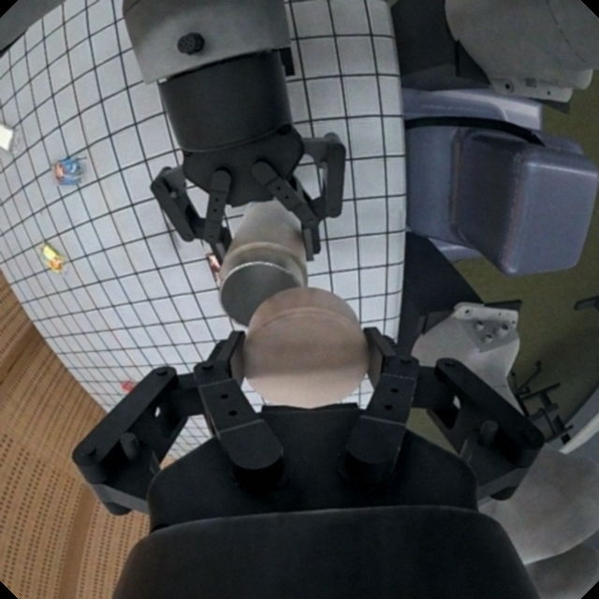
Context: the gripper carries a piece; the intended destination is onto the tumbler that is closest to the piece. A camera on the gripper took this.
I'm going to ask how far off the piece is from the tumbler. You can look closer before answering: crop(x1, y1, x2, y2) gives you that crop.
crop(140, 180, 430, 470)
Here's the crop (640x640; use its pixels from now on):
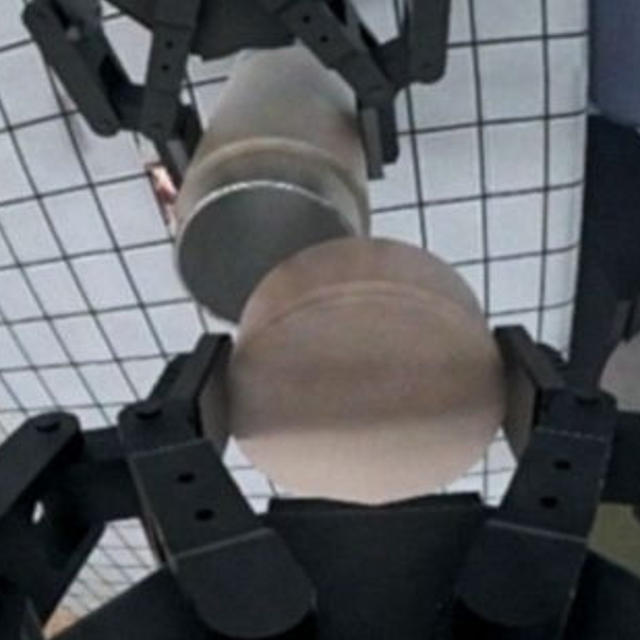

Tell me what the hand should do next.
Tilt the piece's tail end 11 deg to the far side, pivoting on its leading end. Shift the piece 27.1 mm left and 1.4 mm to the near side. Then push it straight on.
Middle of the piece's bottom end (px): (363, 351)
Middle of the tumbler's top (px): (266, 265)
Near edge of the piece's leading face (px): (373, 235)
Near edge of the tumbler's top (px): (265, 180)
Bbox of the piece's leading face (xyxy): [239, 235, 487, 445]
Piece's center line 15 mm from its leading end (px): (365, 386)
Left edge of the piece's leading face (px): (238, 345)
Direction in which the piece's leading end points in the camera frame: [-0.01, -0.42, 0.91]
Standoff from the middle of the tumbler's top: 33.1 mm
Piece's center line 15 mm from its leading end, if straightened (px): (365, 395)
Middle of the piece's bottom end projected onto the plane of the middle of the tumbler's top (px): (358, 273)
